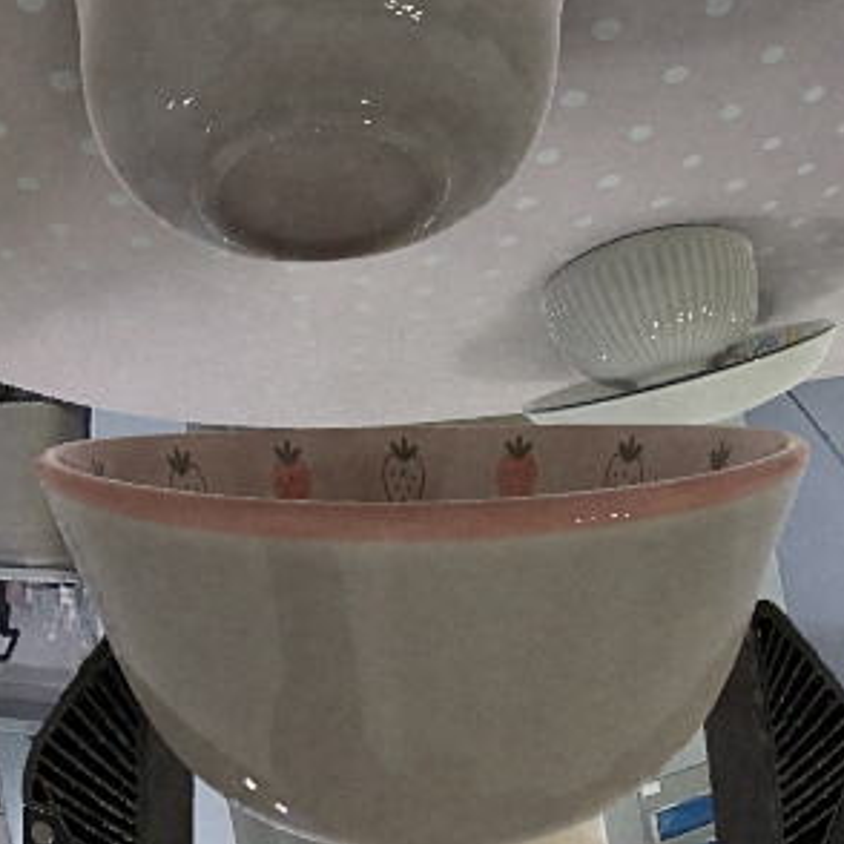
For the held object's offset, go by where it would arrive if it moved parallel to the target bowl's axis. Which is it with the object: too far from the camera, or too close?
Too far from the camera, 3.4 mm.

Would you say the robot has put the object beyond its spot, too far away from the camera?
Yes

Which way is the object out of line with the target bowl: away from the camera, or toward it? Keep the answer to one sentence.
It is out of line away from the camera.

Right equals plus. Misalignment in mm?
14.4 mm

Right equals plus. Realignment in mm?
-14.4 mm

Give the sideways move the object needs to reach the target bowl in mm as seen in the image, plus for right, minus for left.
-14.4 mm

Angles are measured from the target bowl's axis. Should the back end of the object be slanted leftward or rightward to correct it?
It should be slanted rightward.

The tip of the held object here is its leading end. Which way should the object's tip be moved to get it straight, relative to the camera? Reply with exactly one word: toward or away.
away

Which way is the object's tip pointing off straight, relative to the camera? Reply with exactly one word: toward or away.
toward
